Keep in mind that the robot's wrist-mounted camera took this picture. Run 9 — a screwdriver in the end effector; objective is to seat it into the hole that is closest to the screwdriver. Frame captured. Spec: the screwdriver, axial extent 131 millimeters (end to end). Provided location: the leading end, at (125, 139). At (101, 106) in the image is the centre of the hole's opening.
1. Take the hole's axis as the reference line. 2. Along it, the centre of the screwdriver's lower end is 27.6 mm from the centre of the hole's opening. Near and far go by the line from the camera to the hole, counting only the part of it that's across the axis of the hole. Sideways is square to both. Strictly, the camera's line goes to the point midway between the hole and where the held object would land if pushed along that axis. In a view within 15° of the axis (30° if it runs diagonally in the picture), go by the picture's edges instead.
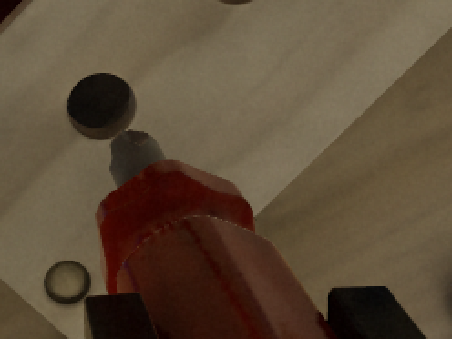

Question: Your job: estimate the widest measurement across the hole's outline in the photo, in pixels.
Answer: 68
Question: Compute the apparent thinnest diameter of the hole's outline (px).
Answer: 65
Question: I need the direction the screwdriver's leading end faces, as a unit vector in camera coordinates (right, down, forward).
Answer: [0.00, -0.28, 0.96]
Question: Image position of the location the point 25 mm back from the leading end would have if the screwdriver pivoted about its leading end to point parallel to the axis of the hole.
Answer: (143, 177)
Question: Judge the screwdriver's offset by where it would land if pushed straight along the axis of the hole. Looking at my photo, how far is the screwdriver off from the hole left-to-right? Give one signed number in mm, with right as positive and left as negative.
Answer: +1.6 mm
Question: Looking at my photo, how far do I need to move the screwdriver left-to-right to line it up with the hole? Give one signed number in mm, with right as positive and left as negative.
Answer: -1.6 mm
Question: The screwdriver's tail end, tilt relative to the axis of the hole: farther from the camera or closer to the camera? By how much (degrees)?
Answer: 1 degree farther
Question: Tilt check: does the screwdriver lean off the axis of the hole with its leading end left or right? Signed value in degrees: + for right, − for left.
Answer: 0
